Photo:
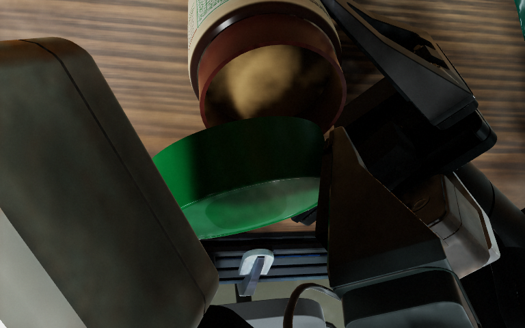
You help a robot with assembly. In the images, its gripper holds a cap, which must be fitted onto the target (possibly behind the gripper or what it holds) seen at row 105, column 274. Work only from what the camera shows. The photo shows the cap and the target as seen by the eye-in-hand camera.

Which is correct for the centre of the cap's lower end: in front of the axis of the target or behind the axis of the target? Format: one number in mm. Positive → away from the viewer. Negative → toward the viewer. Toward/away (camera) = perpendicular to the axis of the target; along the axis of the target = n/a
4

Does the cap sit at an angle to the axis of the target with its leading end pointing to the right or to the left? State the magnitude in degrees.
5.3 degrees left

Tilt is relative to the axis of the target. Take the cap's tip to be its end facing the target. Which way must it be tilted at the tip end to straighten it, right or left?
right

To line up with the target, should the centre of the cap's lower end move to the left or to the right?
Right

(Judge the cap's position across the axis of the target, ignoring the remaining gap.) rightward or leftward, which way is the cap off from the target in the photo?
leftward

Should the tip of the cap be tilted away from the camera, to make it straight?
Yes

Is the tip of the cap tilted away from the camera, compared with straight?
No
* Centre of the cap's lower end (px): [235, 160]
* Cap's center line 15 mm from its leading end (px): [245, 198]
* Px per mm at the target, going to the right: 2.5
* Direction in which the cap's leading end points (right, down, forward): [-0.25, -0.91, 0.33]

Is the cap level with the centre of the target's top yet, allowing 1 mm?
No
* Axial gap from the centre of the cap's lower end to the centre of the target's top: 22 mm
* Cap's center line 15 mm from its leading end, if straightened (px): [239, 191]
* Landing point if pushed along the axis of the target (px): [231, 120]
